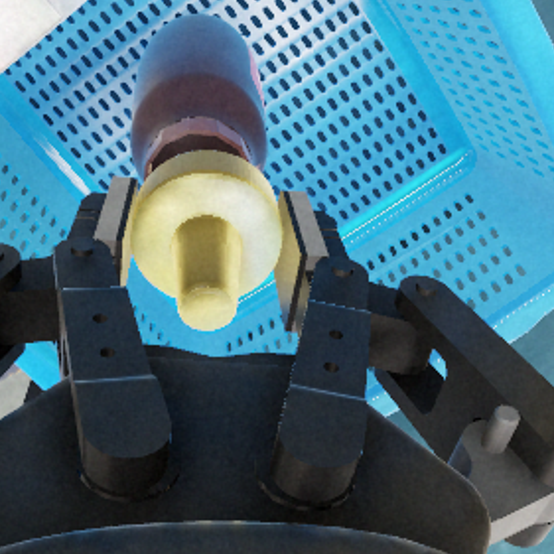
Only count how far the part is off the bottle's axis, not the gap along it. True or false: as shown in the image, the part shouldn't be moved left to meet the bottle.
False
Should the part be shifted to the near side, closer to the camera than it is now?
Yes
